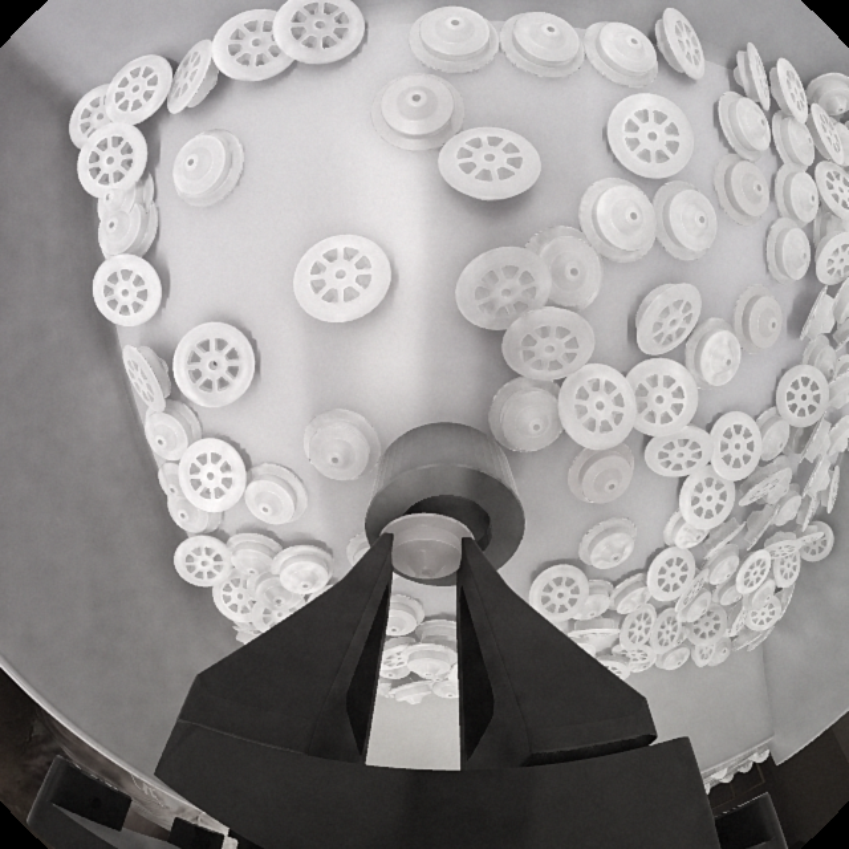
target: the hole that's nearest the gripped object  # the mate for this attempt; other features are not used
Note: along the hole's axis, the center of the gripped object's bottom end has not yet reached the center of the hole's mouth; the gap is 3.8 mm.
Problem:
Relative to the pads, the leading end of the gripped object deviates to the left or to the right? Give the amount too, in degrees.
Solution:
left, 1 deg
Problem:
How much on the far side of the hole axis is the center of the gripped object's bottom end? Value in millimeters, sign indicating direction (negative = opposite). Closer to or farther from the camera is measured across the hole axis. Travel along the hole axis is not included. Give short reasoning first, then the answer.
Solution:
Leading end at (426, 540), hole at (445, 533)
Gap along the axis ≈ 3.8 mm
Pushed straight in, it lands at (427, 532)
Its miss has a component of 1.1 px nearer to the camera
Scale that way ≈ 2.44 px/mm
Offset = 1.1 / 2.44 = 0.5 mm
Answer: -0.5
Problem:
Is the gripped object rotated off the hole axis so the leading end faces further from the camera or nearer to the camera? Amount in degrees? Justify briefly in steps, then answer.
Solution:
If it were straight, the gripped object would be seen about 41° from end-on
It's seen about 54° from end-on
Its back end leans 54 - 41 = 13° further from the camera, so its leading end points nearer to the camera
Answer: nearer, 13 deg
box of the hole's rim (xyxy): [397, 495, 492, 566]
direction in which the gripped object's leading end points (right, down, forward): [0.04, -0.60, 0.80]
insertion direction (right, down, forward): [0.02, -0.41, 0.91]
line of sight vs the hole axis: 40 deg
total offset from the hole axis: 5.6 mm
